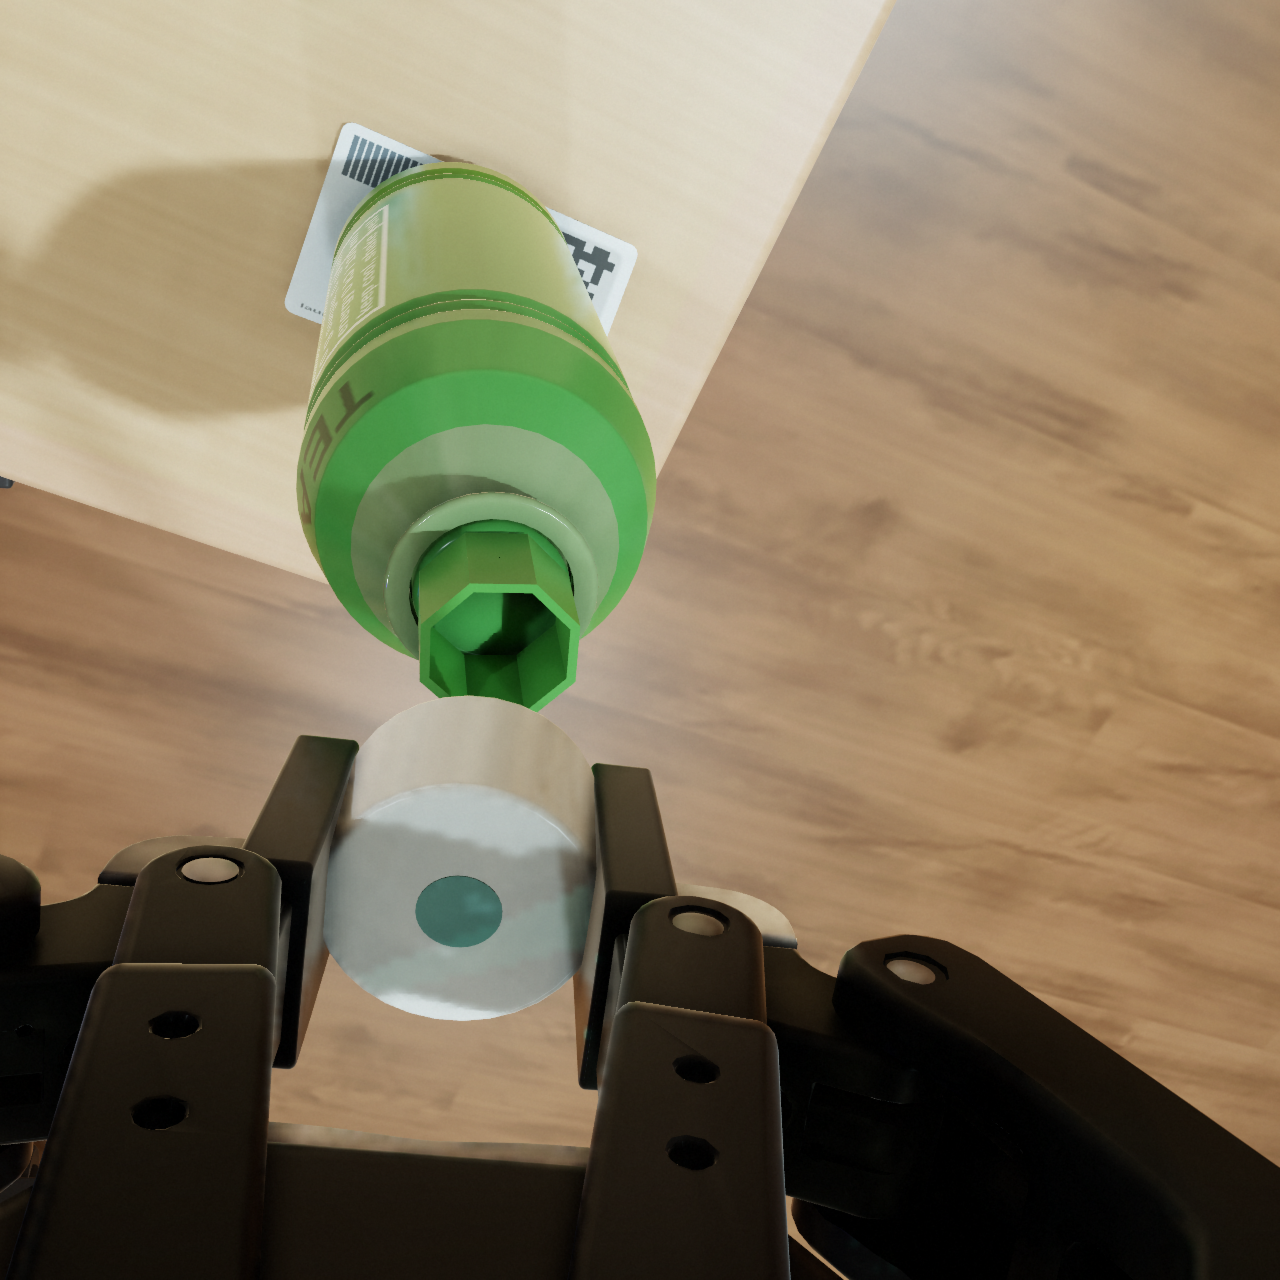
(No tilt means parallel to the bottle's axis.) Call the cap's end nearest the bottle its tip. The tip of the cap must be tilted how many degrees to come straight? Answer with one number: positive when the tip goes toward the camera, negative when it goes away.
+5°
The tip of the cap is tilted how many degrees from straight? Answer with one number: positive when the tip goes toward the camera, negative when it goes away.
-5°
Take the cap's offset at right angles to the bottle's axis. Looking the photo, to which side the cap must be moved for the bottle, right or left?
Right
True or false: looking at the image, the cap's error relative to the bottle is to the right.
False
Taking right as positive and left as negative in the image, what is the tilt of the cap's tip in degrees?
6°
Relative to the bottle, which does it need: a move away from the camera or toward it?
away
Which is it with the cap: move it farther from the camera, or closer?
Move it farther from the camera, 4 mm.
